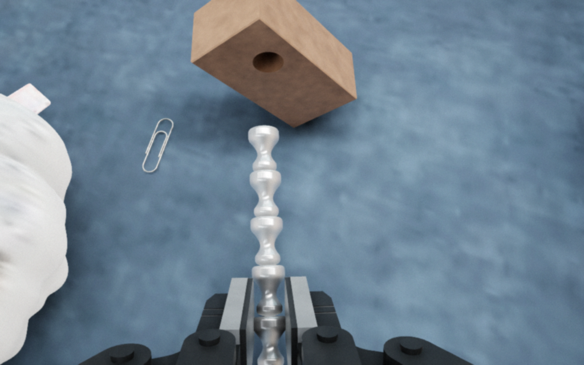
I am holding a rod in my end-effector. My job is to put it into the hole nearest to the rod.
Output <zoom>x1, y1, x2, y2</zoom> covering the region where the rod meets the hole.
<zoom>120, 10, 390, 280</zoom>
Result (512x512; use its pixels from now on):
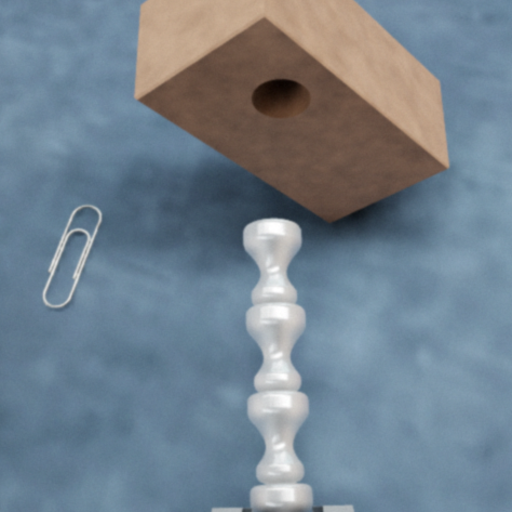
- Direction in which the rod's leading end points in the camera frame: [-0.04, -0.97, 0.25]
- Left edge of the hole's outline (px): [251, 99]
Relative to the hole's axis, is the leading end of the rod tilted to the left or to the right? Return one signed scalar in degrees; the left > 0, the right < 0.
+1
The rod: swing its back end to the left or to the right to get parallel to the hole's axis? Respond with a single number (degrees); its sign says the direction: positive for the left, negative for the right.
+1
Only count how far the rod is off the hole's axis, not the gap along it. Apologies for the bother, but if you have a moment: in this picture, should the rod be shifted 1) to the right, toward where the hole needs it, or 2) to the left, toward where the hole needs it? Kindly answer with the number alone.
1
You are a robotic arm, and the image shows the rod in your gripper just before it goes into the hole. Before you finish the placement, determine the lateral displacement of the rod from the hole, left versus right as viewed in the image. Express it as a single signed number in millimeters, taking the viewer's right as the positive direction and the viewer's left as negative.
-2.1 mm
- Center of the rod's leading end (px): [272, 227]
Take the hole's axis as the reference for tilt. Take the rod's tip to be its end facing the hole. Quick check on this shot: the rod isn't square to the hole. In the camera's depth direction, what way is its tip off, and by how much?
Toward the camera, 11°
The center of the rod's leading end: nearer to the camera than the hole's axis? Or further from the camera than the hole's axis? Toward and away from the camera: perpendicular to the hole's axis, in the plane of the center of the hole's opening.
Further
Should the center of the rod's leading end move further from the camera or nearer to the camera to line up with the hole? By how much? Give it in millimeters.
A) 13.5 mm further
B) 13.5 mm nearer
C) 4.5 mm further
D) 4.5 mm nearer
D
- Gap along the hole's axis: 26.6 mm
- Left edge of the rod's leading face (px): [243, 228]
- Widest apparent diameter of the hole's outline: 59 px
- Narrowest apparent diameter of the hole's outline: 39 px
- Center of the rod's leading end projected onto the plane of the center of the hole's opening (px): [270, 114]
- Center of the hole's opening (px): [281, 99]
